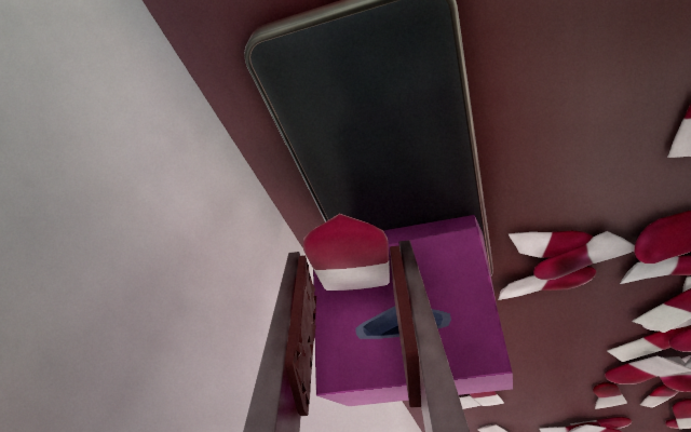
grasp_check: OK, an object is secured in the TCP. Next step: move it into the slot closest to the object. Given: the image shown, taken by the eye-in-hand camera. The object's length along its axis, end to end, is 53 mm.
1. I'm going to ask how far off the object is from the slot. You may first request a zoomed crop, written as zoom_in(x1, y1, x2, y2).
zoom_in(210, 172, 470, 432)
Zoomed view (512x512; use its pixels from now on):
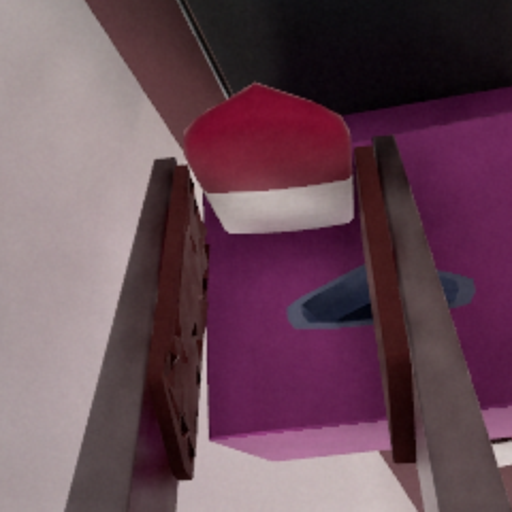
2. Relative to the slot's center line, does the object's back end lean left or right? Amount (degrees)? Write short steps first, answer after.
Leading end at [288, 218]
50 mm back along its center line: [257, 108]
If it were straight, that would be at [182, 100]
The difference has a component of 73.5 px right
At about 6.86 px/mm, that's 73.5 / 6.86 = 10.7 mm
Its back end leans asin(10.7 / 50) = 12° that way, so its leading end points left
Final answer: 12° right
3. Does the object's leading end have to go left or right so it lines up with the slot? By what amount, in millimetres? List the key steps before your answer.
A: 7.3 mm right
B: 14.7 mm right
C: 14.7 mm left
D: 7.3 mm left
Leading end at [288, 218], slot at [377, 290]
Gap along the axis ≈ 5.7 mm
Pushed straight in, it lands at [297, 228]
Its miss has a component of 77.1 px left
Scale that way ≈ 5.23 px/mm
Offset = 77.1 / 5.23 = 14.7 mm
Final answer: B
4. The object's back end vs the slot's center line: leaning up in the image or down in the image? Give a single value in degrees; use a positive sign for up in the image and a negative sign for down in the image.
-3
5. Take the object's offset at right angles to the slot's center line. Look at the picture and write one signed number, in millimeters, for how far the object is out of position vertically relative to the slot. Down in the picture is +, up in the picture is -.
-13.5 mm
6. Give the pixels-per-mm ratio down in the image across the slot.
5.5
